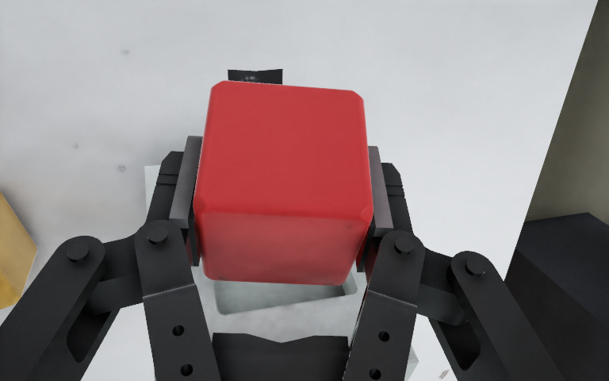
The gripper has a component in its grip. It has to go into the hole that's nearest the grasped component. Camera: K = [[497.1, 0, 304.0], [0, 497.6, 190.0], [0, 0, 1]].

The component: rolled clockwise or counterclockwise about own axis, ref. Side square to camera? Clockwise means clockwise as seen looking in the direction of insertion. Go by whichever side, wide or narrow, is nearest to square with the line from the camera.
Counterclockwise
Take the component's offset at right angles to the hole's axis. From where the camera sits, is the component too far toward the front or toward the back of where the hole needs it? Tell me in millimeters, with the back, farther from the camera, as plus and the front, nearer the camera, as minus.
-4.0 mm
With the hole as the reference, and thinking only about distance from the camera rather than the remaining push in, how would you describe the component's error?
Closer to the camera than the target
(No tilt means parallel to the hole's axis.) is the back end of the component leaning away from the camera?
no
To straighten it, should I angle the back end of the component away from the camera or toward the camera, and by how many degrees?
Away from the camera, 11 degrees
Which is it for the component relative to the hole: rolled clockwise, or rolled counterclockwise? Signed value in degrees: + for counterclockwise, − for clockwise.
-13
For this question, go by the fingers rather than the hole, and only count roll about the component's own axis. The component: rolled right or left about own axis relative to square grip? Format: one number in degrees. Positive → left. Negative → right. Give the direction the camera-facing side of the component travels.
0
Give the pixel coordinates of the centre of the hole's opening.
(276, 247)
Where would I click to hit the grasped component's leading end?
(277, 224)
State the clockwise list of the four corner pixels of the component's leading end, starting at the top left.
(218, 168), (339, 175), (344, 288), (203, 281)
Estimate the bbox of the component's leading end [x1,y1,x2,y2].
[203, 168, 344, 288]
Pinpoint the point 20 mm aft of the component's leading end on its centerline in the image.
(281, 194)
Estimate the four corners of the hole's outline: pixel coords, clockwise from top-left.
(201, 207), (321, 194), (359, 293), (217, 316)
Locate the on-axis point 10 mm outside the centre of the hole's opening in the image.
(278, 231)
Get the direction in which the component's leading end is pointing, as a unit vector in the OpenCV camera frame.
[-0.10, 0.56, 0.82]
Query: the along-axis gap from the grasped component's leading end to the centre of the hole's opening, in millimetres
18.5
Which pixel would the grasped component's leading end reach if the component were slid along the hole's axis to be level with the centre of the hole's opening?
(274, 255)
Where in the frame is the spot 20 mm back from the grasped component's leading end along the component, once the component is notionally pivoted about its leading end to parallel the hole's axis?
(281, 185)
